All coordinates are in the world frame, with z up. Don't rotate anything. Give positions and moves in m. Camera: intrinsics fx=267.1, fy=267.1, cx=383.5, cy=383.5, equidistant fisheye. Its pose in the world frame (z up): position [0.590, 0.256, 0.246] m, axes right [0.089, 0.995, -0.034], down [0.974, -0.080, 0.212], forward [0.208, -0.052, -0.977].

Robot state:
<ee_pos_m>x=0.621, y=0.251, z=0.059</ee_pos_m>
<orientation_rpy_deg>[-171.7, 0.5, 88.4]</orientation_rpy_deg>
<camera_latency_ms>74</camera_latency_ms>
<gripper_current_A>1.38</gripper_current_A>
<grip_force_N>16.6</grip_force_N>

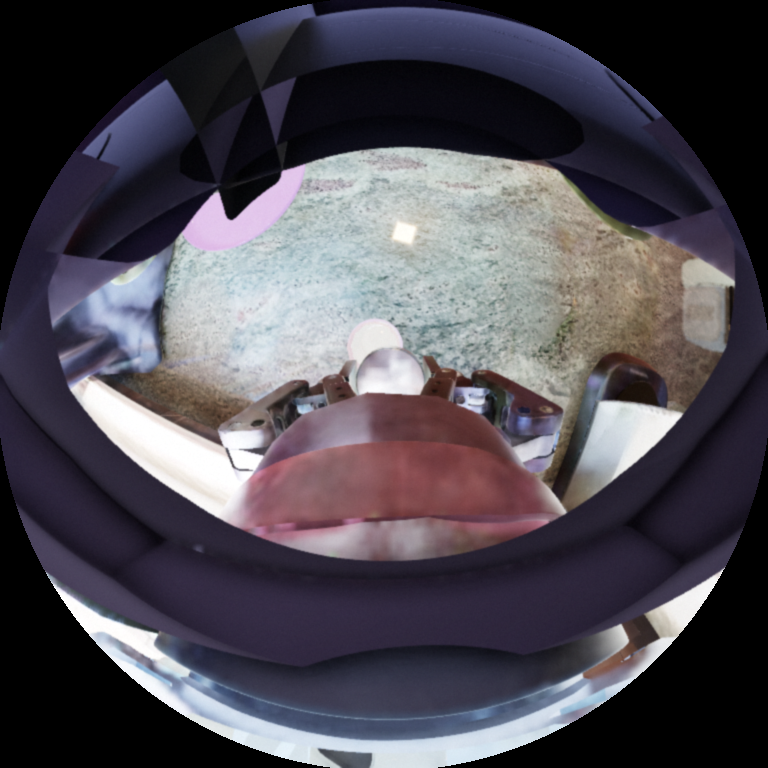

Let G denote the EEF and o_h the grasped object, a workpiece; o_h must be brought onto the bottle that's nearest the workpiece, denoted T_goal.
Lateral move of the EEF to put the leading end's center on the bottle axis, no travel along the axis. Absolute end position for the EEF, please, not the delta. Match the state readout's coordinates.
x=0.600, y=0.240, z=0.059
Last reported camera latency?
74 ms
